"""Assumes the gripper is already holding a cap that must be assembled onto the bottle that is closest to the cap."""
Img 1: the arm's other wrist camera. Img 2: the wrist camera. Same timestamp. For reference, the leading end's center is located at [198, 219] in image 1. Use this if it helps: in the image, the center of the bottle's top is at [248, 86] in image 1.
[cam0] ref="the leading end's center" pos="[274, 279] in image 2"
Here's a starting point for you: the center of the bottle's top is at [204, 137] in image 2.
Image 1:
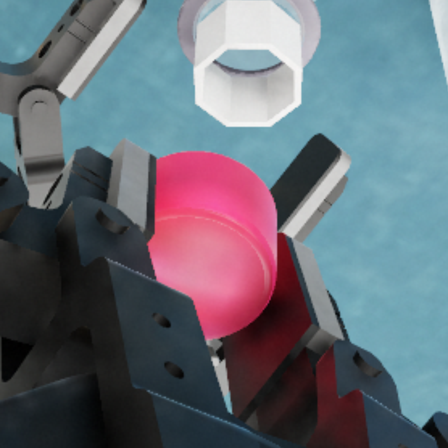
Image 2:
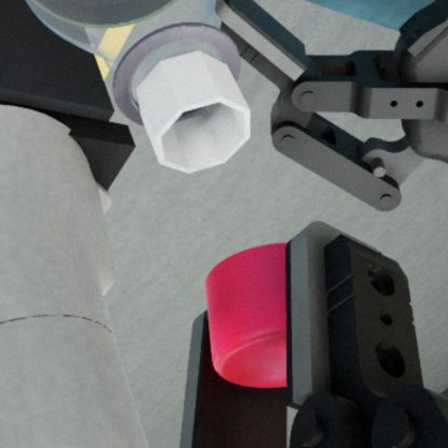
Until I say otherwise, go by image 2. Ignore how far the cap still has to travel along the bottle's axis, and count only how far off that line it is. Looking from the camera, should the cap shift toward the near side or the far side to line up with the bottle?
Near side
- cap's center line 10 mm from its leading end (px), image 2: [280, 321]
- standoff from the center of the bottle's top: 36.1 mm
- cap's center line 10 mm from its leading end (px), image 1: [194, 249]
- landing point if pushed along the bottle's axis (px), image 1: [206, 98]
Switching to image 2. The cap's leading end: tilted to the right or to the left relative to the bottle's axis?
right
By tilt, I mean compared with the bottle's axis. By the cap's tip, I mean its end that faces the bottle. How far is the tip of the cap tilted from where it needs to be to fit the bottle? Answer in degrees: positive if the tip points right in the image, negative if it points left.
+13.6°
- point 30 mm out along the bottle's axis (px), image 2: [249, 238]
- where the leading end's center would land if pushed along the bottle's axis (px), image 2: [219, 158]
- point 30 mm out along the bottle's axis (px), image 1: [246, 184]
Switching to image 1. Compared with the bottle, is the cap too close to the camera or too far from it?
Too far
